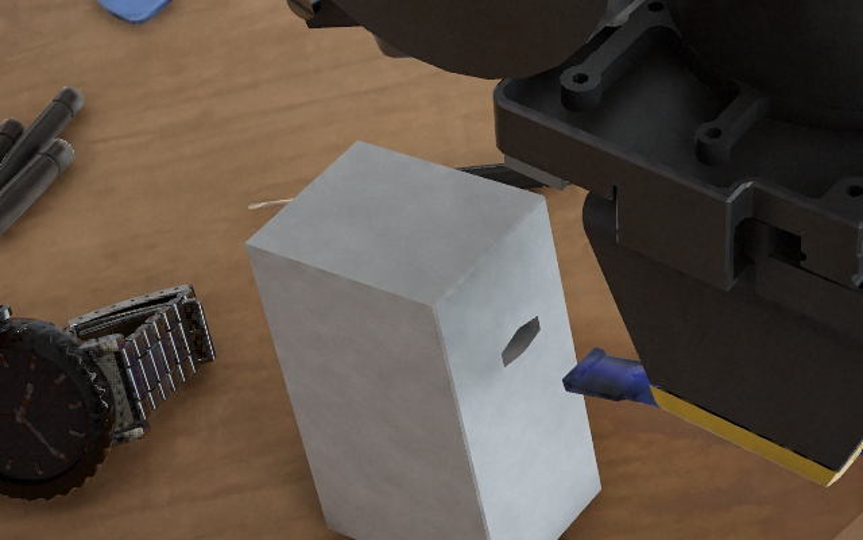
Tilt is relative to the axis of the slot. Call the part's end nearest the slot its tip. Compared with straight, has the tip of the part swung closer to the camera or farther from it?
farther

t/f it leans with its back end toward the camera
true

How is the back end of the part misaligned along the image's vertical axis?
Tilted up

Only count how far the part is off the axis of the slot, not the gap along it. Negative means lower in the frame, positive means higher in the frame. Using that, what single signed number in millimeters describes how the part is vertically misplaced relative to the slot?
-1.5 mm

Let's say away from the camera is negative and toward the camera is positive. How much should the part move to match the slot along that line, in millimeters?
-4.8 mm

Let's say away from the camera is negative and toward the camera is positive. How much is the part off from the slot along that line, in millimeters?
+4.8 mm
